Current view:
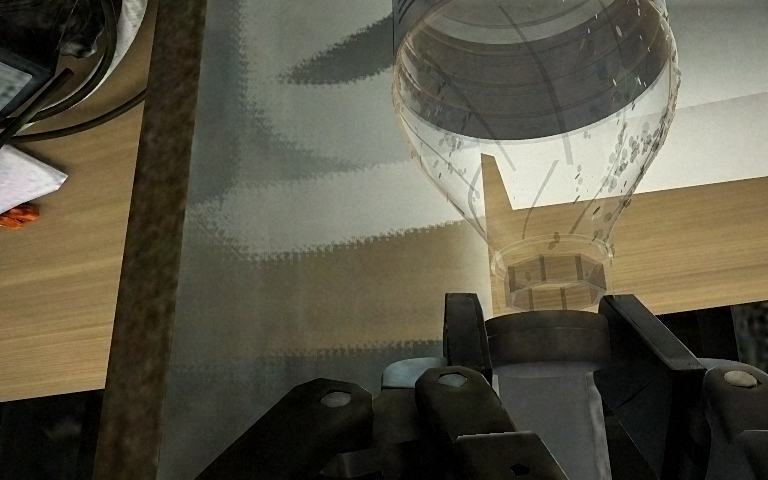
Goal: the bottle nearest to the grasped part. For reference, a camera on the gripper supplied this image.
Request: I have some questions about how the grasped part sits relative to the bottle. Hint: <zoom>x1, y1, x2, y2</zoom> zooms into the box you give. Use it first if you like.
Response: <zoom>430, 230, 640, 440</zoom>
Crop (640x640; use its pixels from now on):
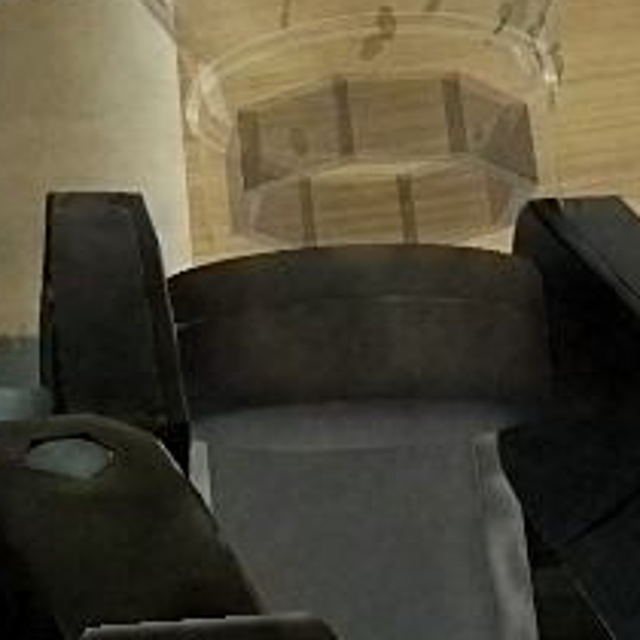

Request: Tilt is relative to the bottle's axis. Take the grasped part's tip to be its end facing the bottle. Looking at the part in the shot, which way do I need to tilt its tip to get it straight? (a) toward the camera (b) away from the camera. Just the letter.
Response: b

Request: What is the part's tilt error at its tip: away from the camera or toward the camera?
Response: The tip is off by 7° toward the camera.

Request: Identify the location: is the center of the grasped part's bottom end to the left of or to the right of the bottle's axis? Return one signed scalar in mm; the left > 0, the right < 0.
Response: +3.2

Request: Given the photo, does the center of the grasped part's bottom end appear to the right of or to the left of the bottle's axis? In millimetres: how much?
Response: 3.2 mm left

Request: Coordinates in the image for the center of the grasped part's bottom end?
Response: (341, 285)

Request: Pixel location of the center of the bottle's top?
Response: (381, 209)

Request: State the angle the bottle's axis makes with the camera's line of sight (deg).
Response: 70

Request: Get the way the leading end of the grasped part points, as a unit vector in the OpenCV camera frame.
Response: [-0.02, -0.95, 0.31]

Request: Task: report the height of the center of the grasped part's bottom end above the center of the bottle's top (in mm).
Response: 5.1

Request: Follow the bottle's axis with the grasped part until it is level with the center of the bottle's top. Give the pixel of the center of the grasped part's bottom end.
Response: (334, 215)

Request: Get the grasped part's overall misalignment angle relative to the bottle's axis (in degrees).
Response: 7
